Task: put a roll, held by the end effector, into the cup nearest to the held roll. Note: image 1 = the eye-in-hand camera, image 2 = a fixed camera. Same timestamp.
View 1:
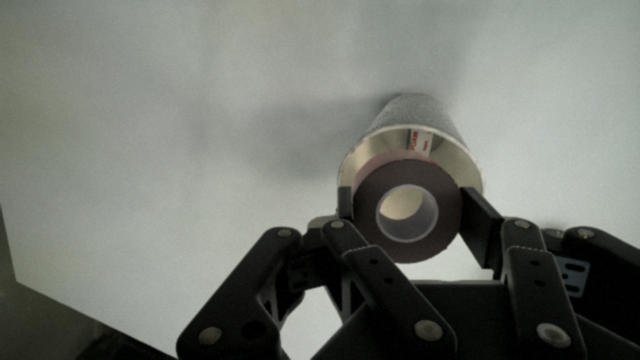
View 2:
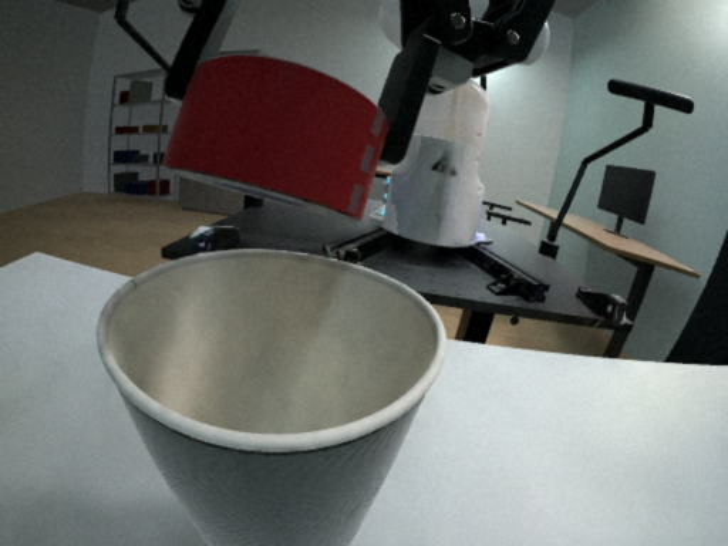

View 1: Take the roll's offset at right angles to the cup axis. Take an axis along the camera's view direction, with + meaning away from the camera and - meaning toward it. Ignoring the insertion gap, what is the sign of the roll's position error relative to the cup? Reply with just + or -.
-
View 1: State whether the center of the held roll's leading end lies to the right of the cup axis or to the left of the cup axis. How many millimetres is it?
Left, 4 mm
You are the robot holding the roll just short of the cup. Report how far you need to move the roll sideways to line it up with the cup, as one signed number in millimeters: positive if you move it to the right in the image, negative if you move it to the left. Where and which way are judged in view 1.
+4 mm
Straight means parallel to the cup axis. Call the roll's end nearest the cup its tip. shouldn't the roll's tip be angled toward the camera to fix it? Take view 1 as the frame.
yes
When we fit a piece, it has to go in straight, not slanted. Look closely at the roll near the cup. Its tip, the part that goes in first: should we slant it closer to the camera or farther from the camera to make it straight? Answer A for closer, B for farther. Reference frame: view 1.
A
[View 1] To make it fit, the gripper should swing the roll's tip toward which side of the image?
Right
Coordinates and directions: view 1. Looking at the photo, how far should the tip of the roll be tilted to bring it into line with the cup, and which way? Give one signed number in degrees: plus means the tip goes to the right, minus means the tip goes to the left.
11°
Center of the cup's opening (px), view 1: (407, 192)
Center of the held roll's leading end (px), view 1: (398, 197)
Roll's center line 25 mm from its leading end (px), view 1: (407, 214)
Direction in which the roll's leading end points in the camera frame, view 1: [0.06, -0.26, 0.96]
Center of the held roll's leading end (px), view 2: (261, 195)
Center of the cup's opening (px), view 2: (272, 307)
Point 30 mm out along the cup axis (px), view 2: (280, 186)
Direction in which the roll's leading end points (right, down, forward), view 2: [-0.28, 0.96, 0.10]
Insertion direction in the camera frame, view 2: [-0.14, 0.93, 0.35]
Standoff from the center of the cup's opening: 26 mm
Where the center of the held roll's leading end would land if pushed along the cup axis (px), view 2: (257, 289)
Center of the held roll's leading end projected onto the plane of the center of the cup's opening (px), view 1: (401, 176)
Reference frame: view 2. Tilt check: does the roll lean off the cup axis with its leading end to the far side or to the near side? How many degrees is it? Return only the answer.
Near side, 12°
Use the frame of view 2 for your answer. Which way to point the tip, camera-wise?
Away from the camera.
